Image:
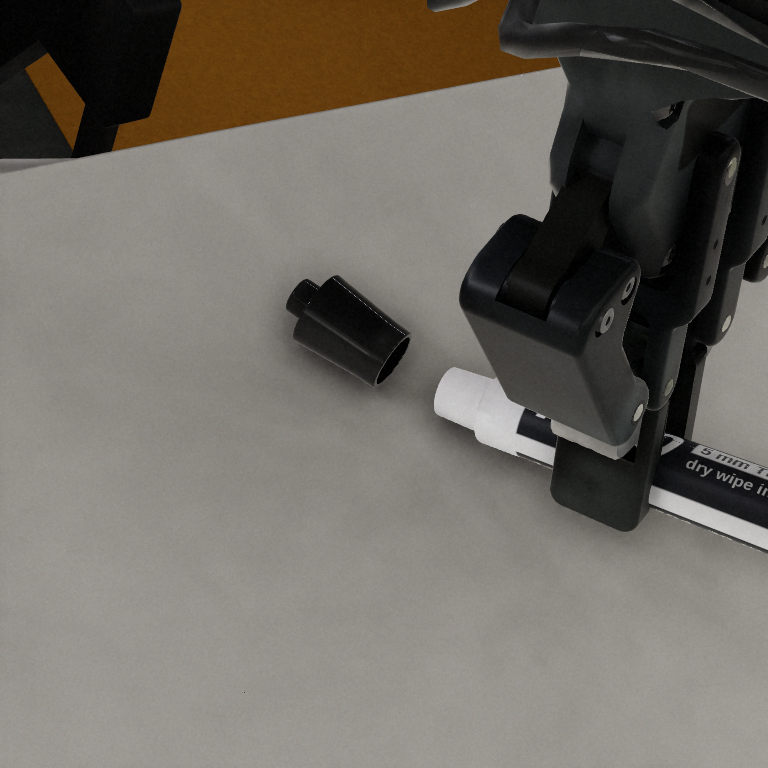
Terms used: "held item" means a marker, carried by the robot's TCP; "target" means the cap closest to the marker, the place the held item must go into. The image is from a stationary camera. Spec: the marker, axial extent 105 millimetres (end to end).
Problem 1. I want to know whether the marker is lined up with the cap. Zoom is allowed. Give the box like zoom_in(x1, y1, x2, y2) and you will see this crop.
zoom_in(300, 270, 550, 520)
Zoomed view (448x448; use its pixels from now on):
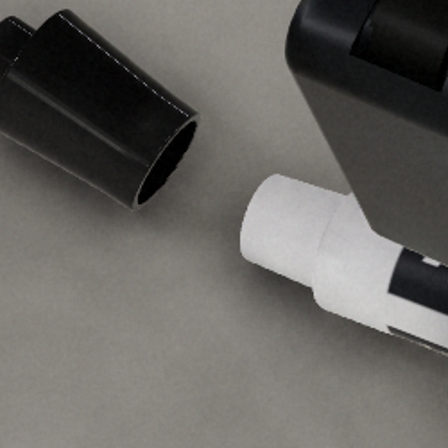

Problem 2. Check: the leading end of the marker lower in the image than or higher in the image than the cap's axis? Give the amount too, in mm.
Higher, 1 mm

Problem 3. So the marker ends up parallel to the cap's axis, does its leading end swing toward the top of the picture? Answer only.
Yes

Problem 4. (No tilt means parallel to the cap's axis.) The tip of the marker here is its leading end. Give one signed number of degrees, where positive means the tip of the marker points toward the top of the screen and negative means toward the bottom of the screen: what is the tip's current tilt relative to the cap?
-13

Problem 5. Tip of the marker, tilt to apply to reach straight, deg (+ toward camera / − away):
15°

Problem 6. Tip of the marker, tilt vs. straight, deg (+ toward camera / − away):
-15°

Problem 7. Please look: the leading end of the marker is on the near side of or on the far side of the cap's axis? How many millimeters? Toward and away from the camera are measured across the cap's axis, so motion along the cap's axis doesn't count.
Far side, 5 mm

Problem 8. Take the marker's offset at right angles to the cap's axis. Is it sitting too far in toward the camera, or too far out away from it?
Too far out away from it
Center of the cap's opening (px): [166, 162]
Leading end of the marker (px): [263, 217]
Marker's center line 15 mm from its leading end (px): [362, 254]
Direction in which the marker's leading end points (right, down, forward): [-0.85, -0.32, 0.42]
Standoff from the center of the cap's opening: 14 mm
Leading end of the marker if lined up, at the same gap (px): [252, 221]
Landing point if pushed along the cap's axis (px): [178, 158]
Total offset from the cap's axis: 5 mm
